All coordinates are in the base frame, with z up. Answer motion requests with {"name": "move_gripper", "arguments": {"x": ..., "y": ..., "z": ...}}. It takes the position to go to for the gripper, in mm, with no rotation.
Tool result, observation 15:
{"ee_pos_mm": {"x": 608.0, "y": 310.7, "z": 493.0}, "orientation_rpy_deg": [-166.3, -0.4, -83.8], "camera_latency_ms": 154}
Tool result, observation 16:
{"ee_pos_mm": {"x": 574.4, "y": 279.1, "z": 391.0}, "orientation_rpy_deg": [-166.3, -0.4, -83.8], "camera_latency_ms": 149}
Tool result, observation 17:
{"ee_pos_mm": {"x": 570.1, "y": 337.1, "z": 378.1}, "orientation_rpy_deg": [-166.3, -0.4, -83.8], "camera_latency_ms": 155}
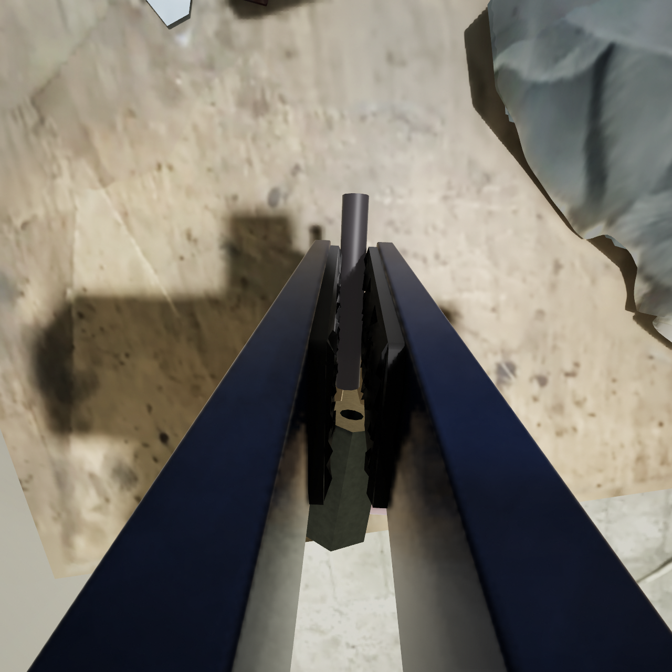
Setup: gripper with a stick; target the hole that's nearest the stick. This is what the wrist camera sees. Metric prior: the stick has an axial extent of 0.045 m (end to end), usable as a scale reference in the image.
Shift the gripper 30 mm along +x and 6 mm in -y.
{"name": "move_gripper", "arguments": {"x": 600.1, "y": 331.1, "z": 378.1}}
